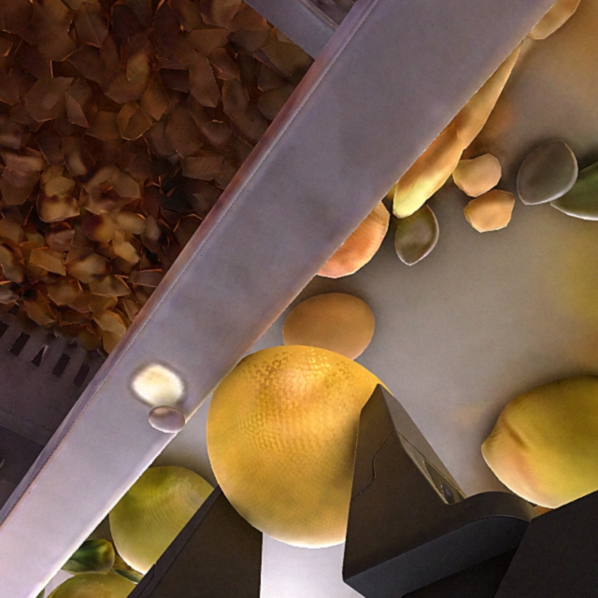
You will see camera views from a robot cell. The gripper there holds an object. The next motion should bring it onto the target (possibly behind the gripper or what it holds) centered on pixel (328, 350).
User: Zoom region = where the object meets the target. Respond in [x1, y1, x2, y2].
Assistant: [160, 298, 460, 598]
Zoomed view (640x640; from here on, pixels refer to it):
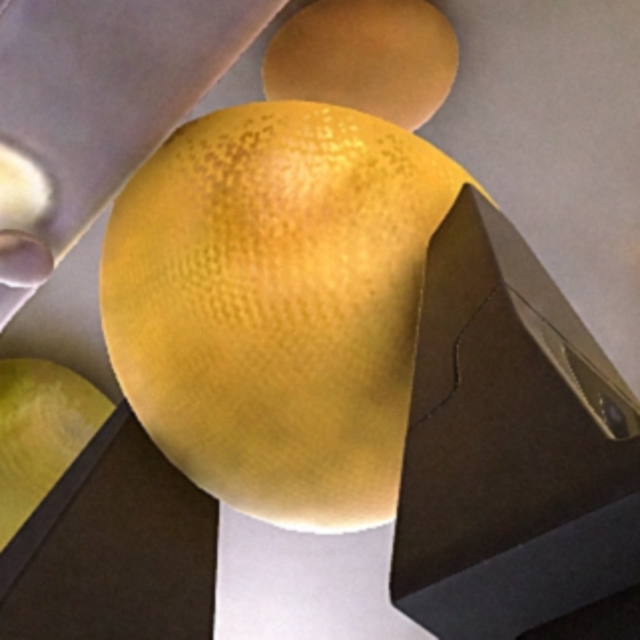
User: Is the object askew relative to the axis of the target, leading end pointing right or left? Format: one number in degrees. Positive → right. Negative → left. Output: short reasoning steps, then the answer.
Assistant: Leading end at (309, 291)
30 mm back along its center line: (284, 462)
If it were straight, that would be at (305, 482)
The difference has a component of 20.8 px left
At about 8.65 px/mm, that's 20.8 / 8.65 = 2.4 mm
Its tail end leans asin(2.4 / 30) = 5° that way, so its leading end points right
Final answer: 5
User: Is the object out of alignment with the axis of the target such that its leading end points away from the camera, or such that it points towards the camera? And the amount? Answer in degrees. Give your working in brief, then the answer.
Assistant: If it were straight, the object would be seen about 46° from end-on
It's seen about 40° from end-on
Its tail end leans 46 - 40 = 6° towards the camera, so its leading end points away from the camera
Final answer: away, 6°
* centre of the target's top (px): (360, 111)
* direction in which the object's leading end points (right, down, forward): [0.11, -0.46, 0.88]
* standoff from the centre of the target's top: 34.7 mm
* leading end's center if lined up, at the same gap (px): (365, 272)
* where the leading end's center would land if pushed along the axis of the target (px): (313, 129)
